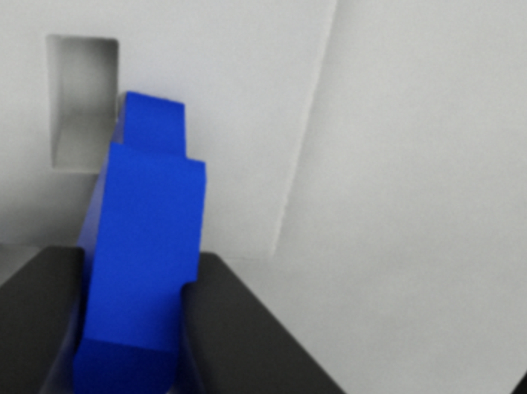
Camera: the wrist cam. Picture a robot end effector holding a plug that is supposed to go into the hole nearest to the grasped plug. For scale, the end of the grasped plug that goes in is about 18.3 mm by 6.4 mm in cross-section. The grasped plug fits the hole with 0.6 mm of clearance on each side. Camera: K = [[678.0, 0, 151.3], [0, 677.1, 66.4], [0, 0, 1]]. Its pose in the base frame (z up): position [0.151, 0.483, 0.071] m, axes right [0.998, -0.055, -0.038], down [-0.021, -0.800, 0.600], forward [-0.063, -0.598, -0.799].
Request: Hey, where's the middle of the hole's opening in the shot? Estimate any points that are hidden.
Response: (82, 110)
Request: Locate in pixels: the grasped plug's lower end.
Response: (134, 155)
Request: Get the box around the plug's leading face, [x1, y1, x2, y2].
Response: [90, 90, 185, 212]
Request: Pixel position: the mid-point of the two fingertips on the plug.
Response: (138, 274)
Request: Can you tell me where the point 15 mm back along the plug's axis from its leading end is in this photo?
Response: (128, 265)
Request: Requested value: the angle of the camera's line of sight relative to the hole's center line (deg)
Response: 41°
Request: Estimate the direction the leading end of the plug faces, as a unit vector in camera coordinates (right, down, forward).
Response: [0.02, -0.61, 0.80]
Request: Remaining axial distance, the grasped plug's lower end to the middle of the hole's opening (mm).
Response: 0.5 mm
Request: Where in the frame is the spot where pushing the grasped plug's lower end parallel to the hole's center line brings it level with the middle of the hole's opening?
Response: (134, 153)
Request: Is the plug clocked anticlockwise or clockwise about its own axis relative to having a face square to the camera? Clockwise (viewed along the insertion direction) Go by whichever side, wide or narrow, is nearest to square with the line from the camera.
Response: clockwise
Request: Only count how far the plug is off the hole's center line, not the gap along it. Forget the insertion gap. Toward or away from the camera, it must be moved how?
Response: Toward the camera
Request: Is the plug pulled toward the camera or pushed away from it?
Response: pushed
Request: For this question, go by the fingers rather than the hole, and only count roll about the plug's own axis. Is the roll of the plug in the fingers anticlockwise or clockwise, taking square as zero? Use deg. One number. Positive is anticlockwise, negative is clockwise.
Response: -12
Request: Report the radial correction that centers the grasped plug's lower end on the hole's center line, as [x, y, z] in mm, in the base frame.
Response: [-5.3, 6.5, 0.0]
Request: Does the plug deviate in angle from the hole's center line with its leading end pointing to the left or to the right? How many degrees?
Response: left, 1°
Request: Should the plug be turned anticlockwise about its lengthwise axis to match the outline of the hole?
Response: yes
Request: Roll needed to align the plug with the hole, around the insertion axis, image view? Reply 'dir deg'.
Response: ccw 13
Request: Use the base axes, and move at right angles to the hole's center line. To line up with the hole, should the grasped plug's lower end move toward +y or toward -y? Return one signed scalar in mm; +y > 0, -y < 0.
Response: 6.5
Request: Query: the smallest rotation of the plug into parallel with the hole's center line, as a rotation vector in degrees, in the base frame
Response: [0, -1, 0]
